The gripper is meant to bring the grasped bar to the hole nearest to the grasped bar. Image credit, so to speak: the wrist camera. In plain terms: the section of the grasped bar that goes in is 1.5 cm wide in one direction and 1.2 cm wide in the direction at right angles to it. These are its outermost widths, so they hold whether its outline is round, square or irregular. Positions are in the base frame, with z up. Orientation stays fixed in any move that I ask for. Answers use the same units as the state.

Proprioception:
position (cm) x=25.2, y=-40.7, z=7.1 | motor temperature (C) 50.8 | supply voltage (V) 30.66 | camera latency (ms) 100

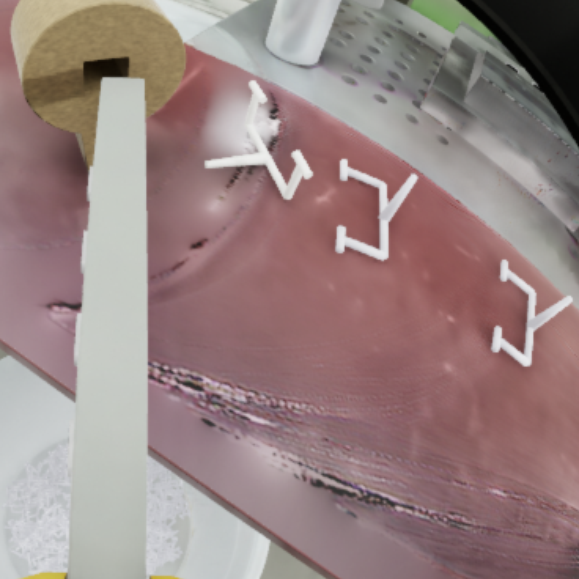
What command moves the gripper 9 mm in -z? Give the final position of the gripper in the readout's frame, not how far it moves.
x=25.2, y=-40.7, z=6.2

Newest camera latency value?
100 ms
